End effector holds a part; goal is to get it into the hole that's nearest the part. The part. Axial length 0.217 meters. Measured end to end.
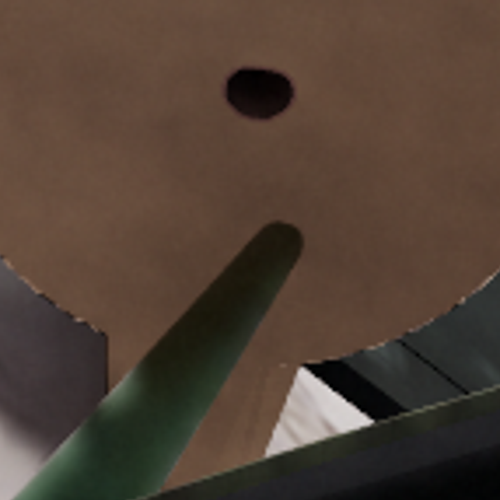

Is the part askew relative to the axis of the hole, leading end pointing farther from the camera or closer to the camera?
Farther

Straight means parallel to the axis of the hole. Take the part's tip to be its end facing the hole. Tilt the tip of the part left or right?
Left

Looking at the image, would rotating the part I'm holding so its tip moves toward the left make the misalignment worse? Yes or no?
No

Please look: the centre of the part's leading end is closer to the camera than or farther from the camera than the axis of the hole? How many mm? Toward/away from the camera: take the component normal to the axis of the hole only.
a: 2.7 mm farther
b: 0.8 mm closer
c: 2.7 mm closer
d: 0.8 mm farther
a
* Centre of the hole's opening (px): [258, 94]
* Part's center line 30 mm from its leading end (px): [157, 420]
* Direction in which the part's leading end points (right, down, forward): [0.31, -0.27, 0.91]
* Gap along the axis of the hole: 15.3 mm
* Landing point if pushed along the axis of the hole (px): [275, 127]
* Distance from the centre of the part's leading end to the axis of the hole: 2.9 mm
